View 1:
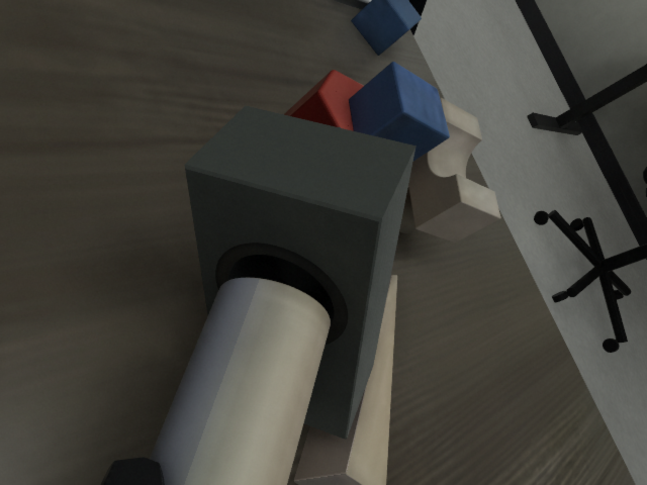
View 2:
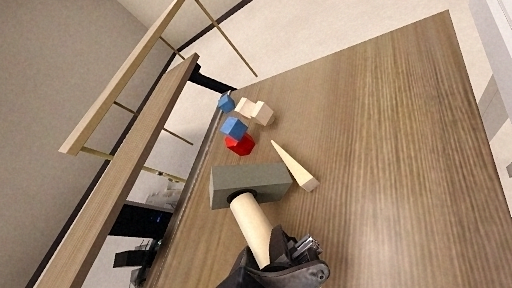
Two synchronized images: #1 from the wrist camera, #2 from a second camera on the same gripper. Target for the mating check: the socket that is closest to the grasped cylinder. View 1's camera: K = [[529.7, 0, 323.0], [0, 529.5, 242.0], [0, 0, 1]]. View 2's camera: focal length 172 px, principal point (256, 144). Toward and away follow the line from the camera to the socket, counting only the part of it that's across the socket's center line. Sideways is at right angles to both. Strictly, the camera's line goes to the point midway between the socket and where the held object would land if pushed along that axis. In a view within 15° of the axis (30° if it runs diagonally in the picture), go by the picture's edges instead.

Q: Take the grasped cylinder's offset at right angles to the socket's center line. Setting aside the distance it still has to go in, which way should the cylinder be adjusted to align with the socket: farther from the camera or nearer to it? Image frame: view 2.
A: Farther

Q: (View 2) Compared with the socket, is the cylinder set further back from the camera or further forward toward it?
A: Further forward

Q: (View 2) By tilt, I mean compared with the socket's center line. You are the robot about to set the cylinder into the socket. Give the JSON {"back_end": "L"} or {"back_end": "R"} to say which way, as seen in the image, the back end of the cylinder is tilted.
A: {"back_end": "R"}

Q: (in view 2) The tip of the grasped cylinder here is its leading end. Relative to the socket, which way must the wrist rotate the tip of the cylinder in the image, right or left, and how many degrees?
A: Right, 16 degrees

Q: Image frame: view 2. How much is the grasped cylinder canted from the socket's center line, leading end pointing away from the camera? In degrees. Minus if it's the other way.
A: 2
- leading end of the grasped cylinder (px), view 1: (275, 306)
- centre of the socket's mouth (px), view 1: (279, 299)
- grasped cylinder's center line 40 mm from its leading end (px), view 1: (219, 468)
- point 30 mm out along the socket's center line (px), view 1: (225, 391)
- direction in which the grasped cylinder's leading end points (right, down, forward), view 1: [0.25, -0.81, 0.53]
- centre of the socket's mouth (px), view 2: (242, 197)
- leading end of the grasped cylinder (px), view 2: (241, 200)
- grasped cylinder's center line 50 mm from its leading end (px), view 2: (263, 241)
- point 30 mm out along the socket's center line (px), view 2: (247, 222)
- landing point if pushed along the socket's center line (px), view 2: (240, 197)
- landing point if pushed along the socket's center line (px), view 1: (282, 293)
